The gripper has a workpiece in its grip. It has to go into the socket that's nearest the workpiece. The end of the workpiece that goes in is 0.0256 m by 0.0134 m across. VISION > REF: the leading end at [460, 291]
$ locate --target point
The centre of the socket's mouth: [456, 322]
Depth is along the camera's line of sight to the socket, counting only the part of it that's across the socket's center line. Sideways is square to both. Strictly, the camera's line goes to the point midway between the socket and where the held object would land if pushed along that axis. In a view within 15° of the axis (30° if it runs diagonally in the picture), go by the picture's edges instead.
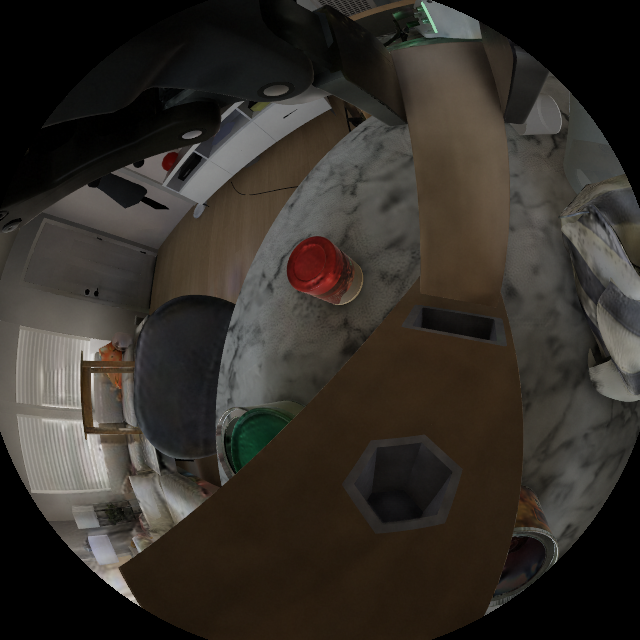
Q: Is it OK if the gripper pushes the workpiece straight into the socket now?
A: No. Tilt the workpiece's tail end 8° away from the camera, pivoting on its leading end. Move the workpiece 3 mm towards the camera. Then slide it straight in.

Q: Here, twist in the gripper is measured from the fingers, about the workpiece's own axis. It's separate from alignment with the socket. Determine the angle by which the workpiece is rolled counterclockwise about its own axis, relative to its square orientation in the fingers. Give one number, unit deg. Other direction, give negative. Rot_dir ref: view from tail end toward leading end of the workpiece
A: 1
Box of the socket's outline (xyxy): [412, 307, 496, 341]
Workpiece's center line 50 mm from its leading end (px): [457, 129]
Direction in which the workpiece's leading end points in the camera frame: [0.18, 0.83, 0.53]
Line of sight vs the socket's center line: 64°

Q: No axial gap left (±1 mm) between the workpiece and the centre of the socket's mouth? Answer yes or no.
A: No
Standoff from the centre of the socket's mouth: 10 mm
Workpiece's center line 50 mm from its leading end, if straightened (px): [455, 134]
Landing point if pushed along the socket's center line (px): [457, 319]
